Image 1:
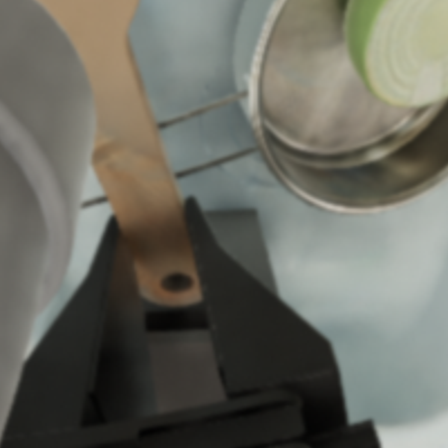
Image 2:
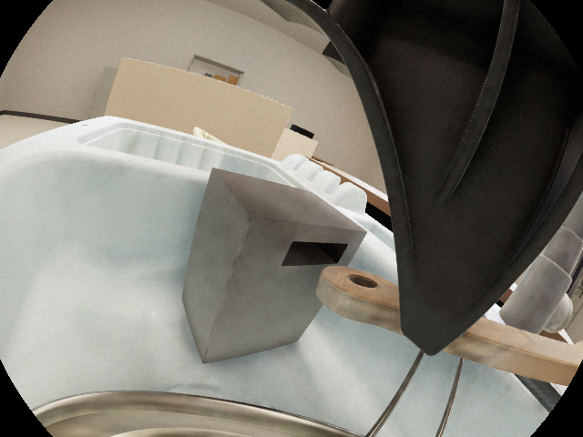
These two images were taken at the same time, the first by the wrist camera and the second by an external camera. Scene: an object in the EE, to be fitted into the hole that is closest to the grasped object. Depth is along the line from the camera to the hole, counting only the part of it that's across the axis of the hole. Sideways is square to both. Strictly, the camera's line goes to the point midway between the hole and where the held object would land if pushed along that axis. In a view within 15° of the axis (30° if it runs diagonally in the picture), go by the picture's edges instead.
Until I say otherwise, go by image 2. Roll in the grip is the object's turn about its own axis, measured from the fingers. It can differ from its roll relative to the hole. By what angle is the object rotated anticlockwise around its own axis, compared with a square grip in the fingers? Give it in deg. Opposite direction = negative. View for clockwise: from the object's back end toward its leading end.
-3
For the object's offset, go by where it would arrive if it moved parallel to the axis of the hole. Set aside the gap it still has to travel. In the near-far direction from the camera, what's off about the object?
It's too far from the camera.
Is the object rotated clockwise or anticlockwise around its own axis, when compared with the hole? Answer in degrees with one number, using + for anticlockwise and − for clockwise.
-1
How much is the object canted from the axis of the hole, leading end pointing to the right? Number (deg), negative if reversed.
-20
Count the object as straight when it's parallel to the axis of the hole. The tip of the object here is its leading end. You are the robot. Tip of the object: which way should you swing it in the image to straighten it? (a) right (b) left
a
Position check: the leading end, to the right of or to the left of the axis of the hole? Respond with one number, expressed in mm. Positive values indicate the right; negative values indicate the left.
-3.9
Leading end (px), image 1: (186, 296)
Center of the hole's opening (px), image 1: (189, 320)
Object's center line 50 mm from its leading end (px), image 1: (145, 195)
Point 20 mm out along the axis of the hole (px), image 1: (190, 270)
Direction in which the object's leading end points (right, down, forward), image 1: [0.22, 0.75, 0.62]
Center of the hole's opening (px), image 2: (318, 254)
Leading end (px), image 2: (323, 276)
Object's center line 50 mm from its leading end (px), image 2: (467, 333)
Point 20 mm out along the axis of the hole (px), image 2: (358, 293)
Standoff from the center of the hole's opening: 5.8 mm
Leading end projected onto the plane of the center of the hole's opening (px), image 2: (313, 265)
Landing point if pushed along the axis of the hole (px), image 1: (186, 309)
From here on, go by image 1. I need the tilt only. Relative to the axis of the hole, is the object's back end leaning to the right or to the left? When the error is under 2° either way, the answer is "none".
Left
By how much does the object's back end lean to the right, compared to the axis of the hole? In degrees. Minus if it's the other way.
-13
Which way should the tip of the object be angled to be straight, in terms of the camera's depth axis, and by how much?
Toward the camera, 16°
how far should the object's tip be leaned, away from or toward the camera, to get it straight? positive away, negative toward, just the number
-16°
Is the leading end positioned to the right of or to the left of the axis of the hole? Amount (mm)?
Left, 1.1 mm
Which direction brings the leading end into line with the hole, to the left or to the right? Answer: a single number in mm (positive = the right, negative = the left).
+1.1
